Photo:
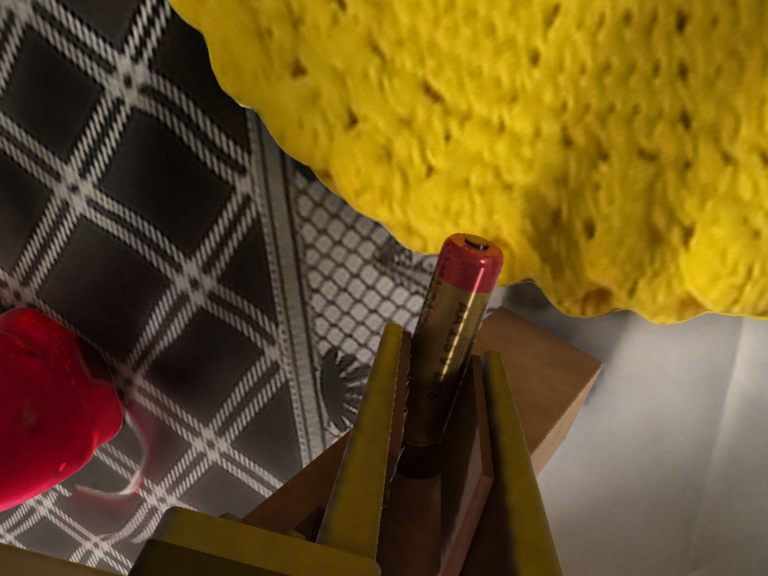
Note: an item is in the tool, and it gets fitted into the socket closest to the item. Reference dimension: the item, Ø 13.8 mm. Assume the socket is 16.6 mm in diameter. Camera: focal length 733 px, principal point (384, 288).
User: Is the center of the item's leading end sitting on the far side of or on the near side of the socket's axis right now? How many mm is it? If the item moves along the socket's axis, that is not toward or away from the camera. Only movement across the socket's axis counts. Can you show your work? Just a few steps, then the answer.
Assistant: Leading end at (412, 429), socket at (412, 452)
Gap along the axis ≈ 4.4 mm
Pushed straight in, it lands at (408, 442)
Its miss has a component of 8.1 px to the far side
Scale that way ≈ 2.9 px/mm
Offset = 8.1 / 2.9 = 2.8 mm
=> 2.8 mm to the far side

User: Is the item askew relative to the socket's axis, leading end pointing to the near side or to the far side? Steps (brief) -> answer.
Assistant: Leading end at (412, 429)
50 mm back along its center line: (477, 240)
If it were straight, that would be at (474, 254)
The difference has a component of 16.8 px to the far side
At about 2.2 px/mm, that's 16.8 / 2.2 = 7.6 mm
Its rear end leans asin(7.6 / 50) = 9° that way, so its leading end points to the near side
=> Near side
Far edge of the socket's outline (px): (419, 430)
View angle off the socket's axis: 46 degrees
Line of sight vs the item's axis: 57 degrees
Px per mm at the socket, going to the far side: 2.9
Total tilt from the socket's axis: 9 degrees
